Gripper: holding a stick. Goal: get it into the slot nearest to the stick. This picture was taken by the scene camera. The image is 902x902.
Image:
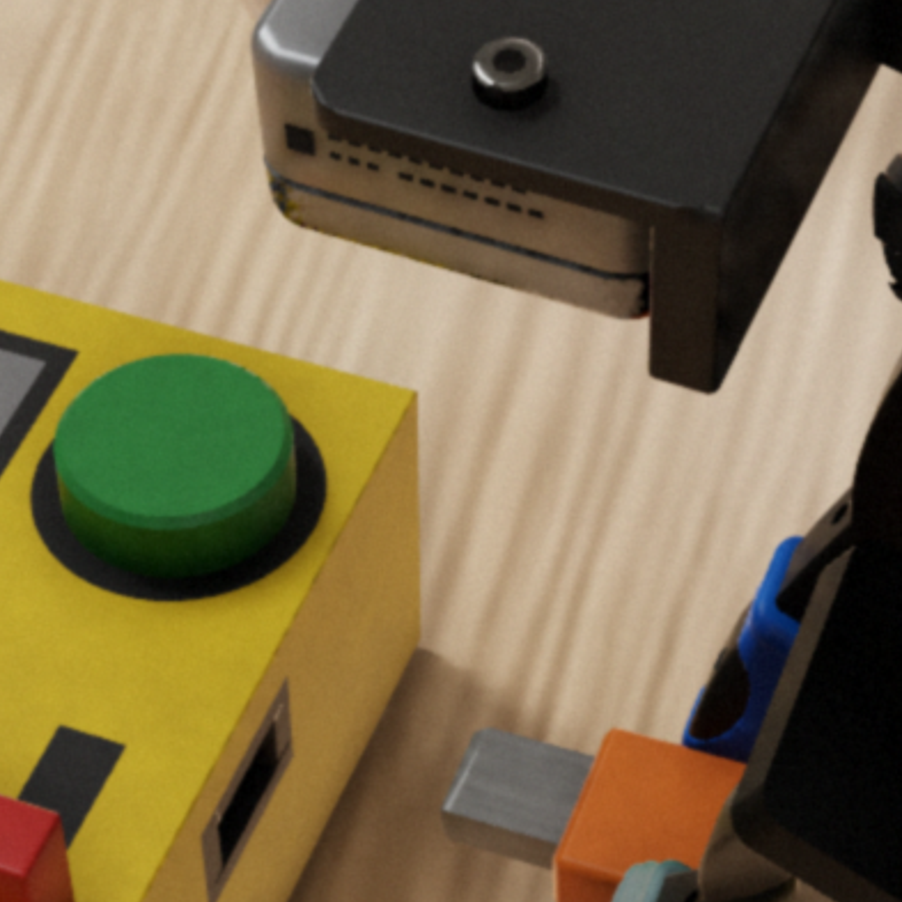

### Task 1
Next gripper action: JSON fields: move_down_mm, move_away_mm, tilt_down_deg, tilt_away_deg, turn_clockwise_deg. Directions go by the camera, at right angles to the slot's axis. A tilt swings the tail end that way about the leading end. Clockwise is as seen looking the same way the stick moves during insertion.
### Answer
{"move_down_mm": 8.3, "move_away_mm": -1.4, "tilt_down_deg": 1, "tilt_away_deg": 0, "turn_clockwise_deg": 3}

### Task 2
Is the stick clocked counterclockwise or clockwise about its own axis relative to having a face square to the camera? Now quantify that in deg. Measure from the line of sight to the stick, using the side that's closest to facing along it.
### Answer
Clockwise, 32°

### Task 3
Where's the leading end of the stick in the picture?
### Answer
(457, 780)

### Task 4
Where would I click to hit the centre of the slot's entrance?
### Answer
(248, 794)

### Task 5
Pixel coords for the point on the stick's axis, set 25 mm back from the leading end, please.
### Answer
(676, 842)

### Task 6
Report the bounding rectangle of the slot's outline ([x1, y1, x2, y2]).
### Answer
[220, 725, 275, 864]

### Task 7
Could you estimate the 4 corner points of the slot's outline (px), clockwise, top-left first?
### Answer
(272, 725), (275, 767), (224, 864), (220, 823)

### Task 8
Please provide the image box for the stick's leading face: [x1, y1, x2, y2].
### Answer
[436, 721, 477, 838]

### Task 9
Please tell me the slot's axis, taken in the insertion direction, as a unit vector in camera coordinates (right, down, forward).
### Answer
[-0.92, -0.29, 0.28]

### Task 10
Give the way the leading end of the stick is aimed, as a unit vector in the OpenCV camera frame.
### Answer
[-0.92, -0.27, 0.29]

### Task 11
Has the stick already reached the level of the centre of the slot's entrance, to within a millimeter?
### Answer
No

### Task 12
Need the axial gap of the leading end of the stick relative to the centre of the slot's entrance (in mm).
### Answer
22 mm

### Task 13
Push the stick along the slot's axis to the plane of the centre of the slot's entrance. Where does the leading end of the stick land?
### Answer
(273, 724)

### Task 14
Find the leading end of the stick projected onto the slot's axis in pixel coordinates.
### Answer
(432, 851)
